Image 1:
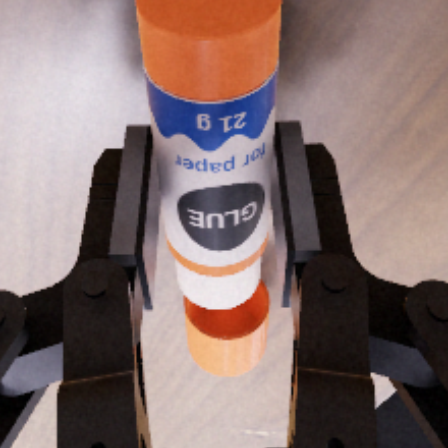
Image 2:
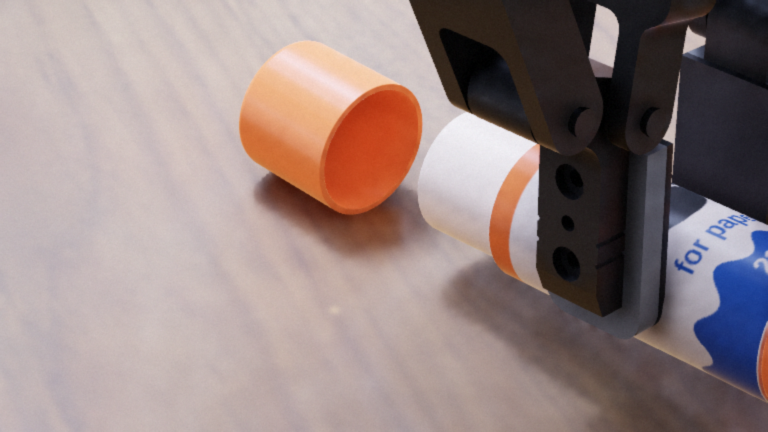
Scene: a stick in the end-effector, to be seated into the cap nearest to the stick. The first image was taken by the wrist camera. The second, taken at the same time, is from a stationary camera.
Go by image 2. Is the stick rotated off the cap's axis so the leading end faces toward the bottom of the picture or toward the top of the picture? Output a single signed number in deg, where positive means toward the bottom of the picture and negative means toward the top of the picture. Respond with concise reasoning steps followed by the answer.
Leading end at (463, 170)
50 mm back along its center line: (661, 263)
If it were straight, that would be at (658, 278)
The difference has a component of 14.8 px toward the top of the picture
At about 5.56 px/mm, that's 14.8 / 5.56 = 2.7 mm
Its rear end leans asin(2.7 / 50) = 3° that way, so its leading end points toward the bottom of the picture
Answer: 3
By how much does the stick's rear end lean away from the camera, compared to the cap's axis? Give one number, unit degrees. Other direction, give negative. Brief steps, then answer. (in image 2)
Leading end at (463, 170)
50 mm back along its center line: (661, 263)
If it were straight, that would be at (658, 278)
The difference has a component of 4.2 px nearer to the camera
At about 2.93 px/mm, that's 4.2 / 2.93 = 1.4 mm
Its rear end leans asin(1.4 / 50) = 2° that way, so its leading end points further from the camera
Answer: -2
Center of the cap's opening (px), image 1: (226, 299)
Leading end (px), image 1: (218, 271)
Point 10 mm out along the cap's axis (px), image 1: (226, 281)
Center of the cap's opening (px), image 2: (372, 149)
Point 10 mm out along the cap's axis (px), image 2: (407, 169)
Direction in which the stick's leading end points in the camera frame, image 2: [-0.70, -0.35, 0.63]
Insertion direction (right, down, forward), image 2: [-0.69, -0.40, 0.60]
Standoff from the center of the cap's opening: 22.4 mm
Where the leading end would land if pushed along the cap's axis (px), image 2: (382, 125)
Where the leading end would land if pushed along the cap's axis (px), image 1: (219, 312)
